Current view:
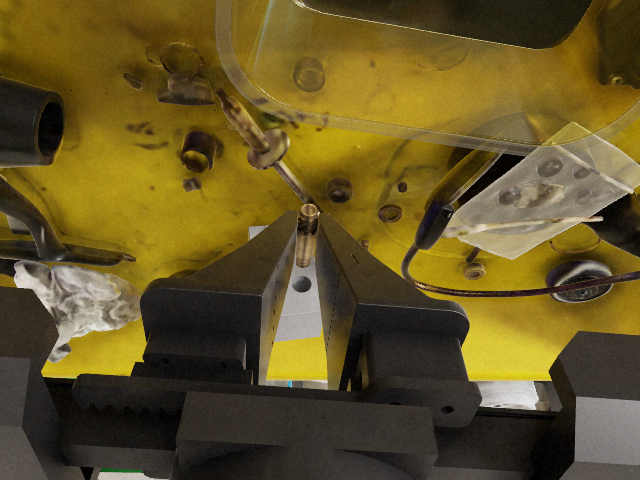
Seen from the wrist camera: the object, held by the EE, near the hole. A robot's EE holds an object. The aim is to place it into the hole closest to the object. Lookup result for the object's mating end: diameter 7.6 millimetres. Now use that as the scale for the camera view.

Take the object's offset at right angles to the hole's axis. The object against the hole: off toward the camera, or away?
away
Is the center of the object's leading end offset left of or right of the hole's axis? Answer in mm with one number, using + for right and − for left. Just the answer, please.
-0.5
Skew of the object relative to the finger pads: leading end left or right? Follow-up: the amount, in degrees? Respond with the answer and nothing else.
0 degrees
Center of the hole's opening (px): [301, 284]
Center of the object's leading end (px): [302, 261]
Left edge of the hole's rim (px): [291, 283]
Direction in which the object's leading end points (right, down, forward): [-0.10, 0.60, 0.80]
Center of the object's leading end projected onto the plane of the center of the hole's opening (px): [301, 277]
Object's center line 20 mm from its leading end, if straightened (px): [306, 231]
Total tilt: 1 degree
